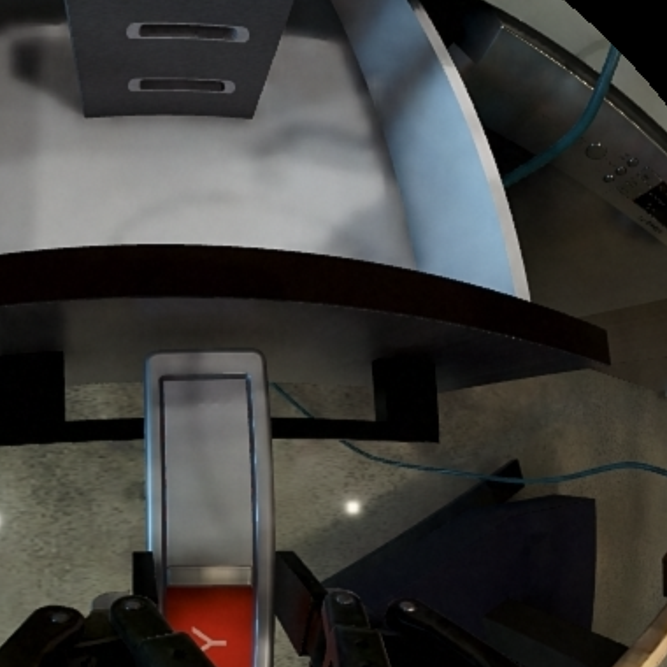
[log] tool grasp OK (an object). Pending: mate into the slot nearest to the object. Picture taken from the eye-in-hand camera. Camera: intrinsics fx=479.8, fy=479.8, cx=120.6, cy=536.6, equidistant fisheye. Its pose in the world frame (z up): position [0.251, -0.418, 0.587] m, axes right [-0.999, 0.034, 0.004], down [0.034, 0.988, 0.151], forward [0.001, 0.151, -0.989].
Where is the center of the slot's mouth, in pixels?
(188, 31)
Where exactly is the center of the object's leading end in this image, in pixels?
(203, 348)
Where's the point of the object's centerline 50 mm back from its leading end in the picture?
(209, 477)
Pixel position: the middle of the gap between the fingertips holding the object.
(210, 574)
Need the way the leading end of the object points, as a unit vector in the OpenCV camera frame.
[-0.01, -1.00, 0.02]
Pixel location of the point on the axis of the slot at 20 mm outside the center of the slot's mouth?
(193, 53)
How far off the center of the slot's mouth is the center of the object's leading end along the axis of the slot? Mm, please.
181 mm
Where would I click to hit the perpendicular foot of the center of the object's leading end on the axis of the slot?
(231, 346)
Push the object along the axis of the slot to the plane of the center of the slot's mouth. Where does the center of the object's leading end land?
(168, 35)
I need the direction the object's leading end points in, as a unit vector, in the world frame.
[-0.02, -0.99, -0.17]
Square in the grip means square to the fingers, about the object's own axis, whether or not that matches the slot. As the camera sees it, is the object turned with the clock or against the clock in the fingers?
against
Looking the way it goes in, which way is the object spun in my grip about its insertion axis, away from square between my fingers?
Counterclockwise
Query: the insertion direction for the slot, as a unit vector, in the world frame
[0.01, -1.00, 0.00]
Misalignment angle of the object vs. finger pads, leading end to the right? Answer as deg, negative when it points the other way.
0
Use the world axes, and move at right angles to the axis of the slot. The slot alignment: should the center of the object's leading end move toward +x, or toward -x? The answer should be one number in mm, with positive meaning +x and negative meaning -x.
-10
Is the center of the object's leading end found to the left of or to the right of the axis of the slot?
left
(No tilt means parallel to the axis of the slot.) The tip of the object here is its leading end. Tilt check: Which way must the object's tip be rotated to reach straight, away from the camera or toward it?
The tip must be rotated 10° toward the camera.
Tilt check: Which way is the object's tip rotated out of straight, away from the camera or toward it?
The tip is rotated 10° away from the camera.
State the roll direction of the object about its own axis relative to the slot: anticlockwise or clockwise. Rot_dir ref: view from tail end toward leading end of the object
anticlockwise
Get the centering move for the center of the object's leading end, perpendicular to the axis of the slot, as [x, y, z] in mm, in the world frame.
[-9.9, -0.1, 4.0]
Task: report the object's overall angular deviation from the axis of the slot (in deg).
10°
